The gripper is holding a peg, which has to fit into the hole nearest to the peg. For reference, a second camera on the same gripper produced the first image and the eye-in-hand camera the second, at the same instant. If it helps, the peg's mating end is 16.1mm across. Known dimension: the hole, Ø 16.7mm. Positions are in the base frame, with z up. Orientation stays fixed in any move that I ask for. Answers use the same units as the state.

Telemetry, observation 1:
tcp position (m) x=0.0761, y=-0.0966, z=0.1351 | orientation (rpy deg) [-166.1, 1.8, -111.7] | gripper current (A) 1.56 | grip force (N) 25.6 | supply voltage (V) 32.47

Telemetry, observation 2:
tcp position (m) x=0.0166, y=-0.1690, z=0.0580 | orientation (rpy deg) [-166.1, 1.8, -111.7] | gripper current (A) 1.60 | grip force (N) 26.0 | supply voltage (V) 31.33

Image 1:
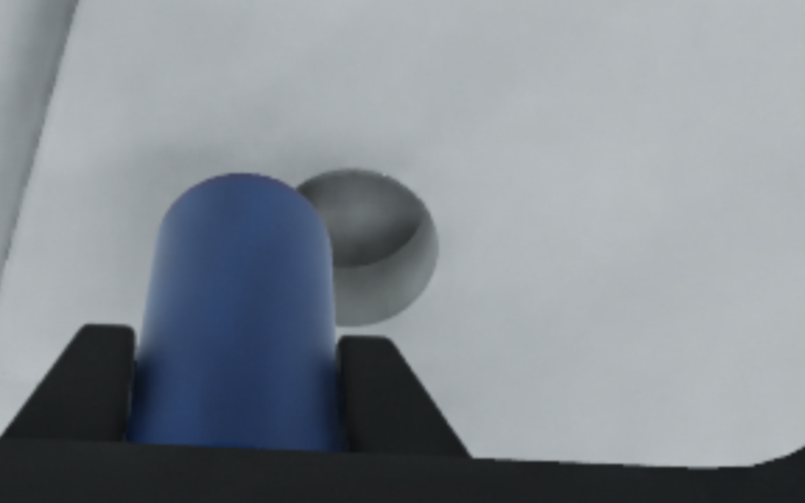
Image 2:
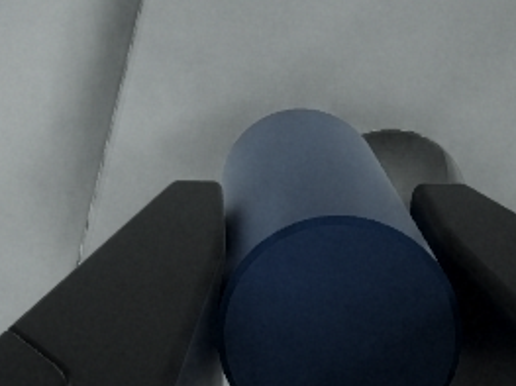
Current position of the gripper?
x=0.0166, y=-0.1690, z=0.0580
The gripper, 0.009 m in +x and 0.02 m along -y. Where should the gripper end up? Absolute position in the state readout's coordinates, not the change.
x=0.0256, y=-0.1890, z=0.0580
